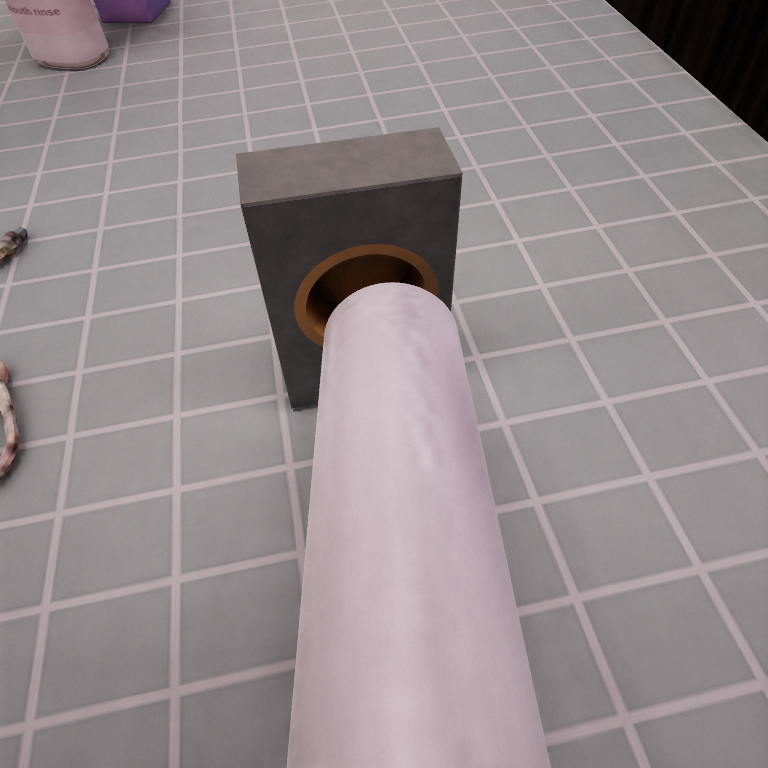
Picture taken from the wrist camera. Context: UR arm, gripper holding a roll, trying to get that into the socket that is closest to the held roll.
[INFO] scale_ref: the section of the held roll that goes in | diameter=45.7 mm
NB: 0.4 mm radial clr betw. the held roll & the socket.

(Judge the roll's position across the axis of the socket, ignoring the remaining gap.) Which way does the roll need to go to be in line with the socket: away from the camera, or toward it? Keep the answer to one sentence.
It needs to go away from the camera.

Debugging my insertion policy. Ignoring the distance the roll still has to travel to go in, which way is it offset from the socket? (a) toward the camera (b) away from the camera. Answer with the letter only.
a

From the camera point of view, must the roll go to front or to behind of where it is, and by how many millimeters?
To behind, 6.4 mm

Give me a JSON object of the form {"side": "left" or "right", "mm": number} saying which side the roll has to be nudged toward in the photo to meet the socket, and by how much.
{"side": "left", "mm": 4.9}

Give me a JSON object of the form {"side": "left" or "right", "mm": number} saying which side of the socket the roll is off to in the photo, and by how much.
{"side": "right", "mm": 4.9}

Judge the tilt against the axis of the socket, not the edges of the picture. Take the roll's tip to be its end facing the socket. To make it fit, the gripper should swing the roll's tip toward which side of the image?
Left

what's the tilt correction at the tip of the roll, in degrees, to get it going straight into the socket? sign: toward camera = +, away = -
+13.0°
